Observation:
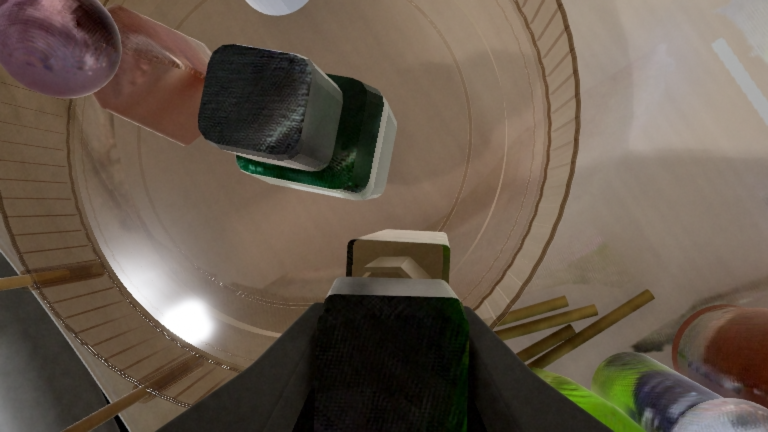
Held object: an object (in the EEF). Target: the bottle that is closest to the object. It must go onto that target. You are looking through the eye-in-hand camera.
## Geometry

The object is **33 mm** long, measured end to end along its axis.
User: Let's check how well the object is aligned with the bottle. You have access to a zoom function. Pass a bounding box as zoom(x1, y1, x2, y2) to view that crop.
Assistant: zoom(280, 202, 510, 432)
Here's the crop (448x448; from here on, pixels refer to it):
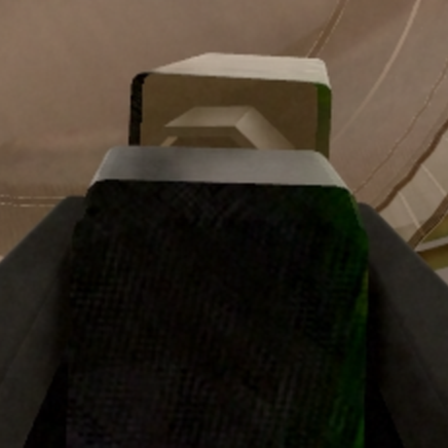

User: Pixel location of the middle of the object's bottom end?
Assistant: (212, 274)

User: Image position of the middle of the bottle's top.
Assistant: (201, 212)

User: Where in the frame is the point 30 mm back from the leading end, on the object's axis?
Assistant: (216, 350)

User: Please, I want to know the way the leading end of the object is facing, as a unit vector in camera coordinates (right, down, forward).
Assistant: [0.00, 0.01, 1.00]

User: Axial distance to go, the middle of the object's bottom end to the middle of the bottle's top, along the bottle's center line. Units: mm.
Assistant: Hard to tell when looking along the axis: roughly 0 to 13 mm. A look from the side would help.

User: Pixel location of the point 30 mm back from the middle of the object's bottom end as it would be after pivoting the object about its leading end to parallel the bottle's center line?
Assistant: (175, 353)

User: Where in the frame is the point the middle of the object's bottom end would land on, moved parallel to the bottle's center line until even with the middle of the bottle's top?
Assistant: (216, 266)

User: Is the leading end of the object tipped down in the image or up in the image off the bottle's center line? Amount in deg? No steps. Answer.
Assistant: Down, 1°

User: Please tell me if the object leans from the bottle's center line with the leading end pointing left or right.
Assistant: Left

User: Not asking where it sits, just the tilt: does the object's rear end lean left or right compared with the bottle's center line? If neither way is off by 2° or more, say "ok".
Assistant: Right

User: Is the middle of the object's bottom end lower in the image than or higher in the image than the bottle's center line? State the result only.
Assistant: Lower

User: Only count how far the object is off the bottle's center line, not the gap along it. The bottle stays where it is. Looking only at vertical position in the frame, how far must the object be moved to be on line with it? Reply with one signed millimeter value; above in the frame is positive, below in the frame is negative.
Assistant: +6.9 mm

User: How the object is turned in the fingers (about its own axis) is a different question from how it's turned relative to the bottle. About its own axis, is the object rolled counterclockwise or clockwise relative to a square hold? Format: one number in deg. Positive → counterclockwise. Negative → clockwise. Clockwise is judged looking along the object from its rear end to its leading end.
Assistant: 0
